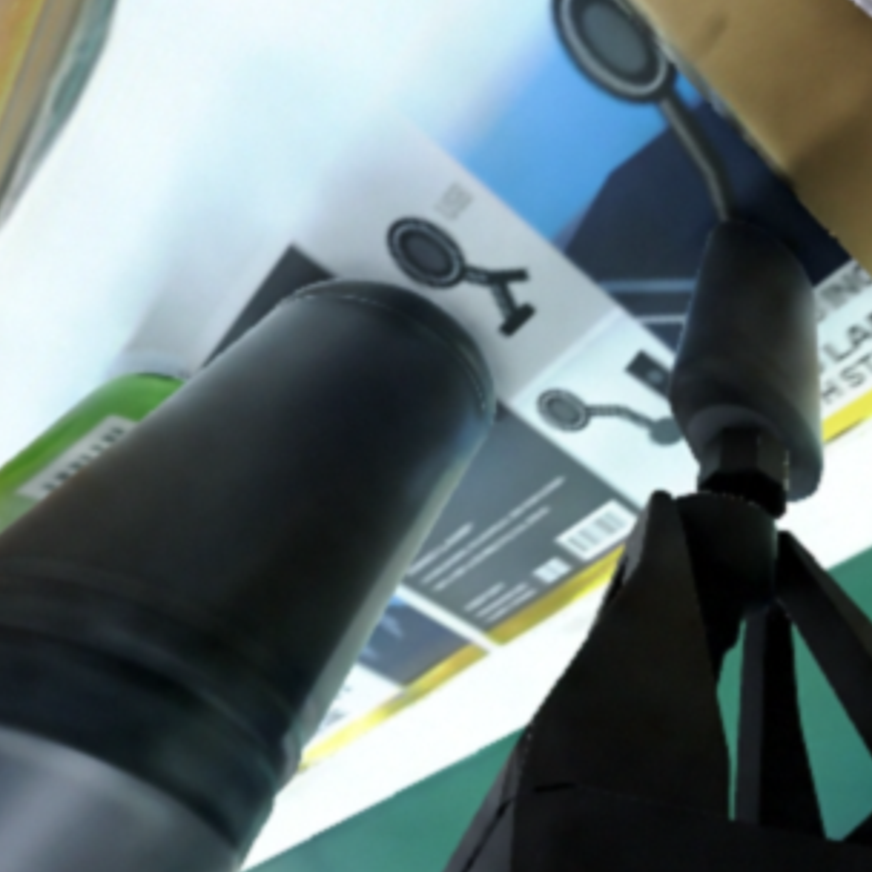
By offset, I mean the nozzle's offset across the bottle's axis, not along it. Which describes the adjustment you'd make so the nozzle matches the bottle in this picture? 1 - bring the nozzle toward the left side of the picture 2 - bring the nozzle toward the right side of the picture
2
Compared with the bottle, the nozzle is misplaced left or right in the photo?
Left
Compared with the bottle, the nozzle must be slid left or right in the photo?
Right
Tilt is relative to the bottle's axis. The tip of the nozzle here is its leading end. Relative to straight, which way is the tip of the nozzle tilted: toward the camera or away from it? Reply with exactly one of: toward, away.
toward
